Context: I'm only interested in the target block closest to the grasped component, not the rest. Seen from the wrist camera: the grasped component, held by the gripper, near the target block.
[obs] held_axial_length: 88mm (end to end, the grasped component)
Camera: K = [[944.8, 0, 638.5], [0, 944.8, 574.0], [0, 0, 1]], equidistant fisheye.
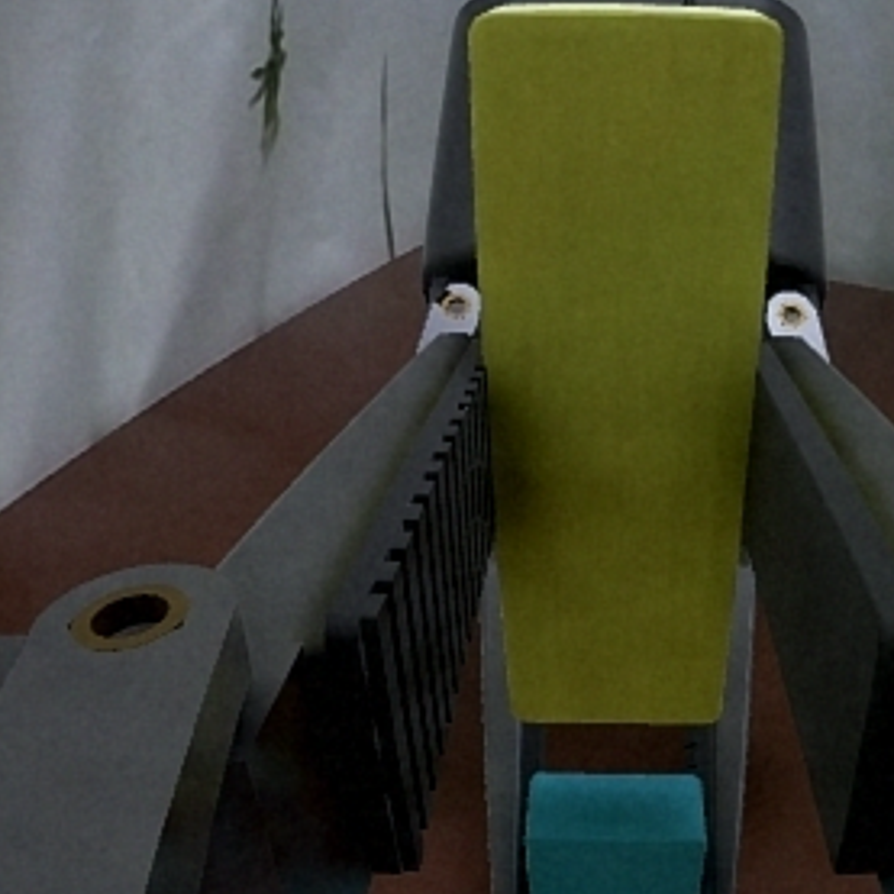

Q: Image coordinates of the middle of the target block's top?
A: (615, 804)
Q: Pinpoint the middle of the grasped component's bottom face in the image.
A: (616, 691)
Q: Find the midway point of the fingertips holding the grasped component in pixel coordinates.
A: (619, 424)
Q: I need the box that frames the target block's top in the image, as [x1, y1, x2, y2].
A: [525, 770, 706, 840]
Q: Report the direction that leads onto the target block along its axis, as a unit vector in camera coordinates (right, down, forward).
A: [-0.03, 0.81, 0.59]
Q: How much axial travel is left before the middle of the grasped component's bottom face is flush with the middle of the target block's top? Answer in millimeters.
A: 26 mm
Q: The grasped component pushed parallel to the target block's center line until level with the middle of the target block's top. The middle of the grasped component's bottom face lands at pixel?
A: (613, 808)
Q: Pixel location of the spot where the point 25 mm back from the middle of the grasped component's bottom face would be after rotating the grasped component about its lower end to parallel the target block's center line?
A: (619, 544)
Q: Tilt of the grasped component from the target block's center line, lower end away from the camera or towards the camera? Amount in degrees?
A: 1 deg away
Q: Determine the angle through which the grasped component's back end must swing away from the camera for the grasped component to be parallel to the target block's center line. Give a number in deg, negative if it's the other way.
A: 1
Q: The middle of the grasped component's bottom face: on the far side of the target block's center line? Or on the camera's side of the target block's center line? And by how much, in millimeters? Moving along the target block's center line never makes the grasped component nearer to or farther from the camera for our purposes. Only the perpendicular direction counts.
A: 1 mm to the camera's side
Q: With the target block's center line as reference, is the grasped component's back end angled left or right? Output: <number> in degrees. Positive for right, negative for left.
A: 0
